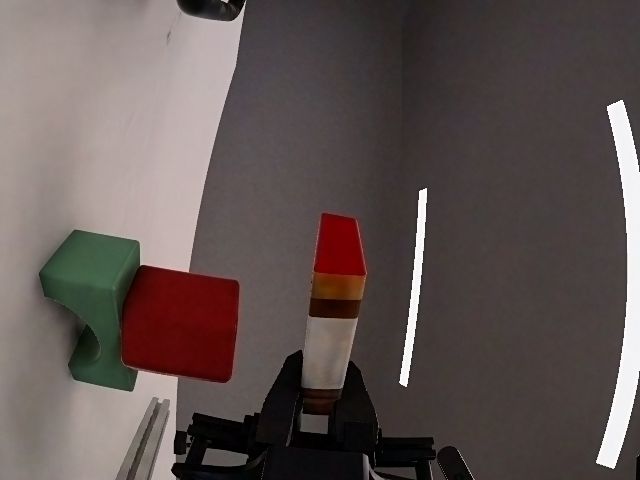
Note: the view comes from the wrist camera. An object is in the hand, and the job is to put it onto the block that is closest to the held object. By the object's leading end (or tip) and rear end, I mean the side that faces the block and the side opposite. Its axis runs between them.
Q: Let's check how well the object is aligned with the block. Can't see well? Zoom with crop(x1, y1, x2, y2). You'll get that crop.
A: crop(180, 110, 460, 390)
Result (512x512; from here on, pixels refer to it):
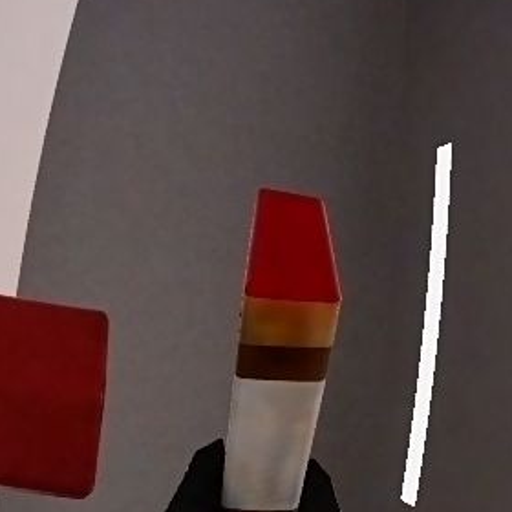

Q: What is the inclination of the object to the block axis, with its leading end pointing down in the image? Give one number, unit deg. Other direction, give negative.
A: -1

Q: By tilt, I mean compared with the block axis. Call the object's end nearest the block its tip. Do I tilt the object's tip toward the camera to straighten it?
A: Yes.

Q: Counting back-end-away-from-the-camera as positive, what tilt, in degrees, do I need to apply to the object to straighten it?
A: 16 degrees

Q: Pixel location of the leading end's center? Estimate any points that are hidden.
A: (234, 375)

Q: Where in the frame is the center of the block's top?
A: (97, 406)

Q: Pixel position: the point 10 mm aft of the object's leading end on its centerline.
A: (277, 380)

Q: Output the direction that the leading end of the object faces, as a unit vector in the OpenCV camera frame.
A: [-0.99, -0.11, 0.00]

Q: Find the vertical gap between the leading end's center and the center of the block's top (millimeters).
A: 30.0

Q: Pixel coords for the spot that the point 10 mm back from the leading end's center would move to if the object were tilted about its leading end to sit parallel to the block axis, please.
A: (275, 379)

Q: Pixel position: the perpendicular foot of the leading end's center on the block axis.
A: (229, 420)

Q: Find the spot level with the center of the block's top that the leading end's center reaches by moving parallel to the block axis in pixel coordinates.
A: (103, 359)
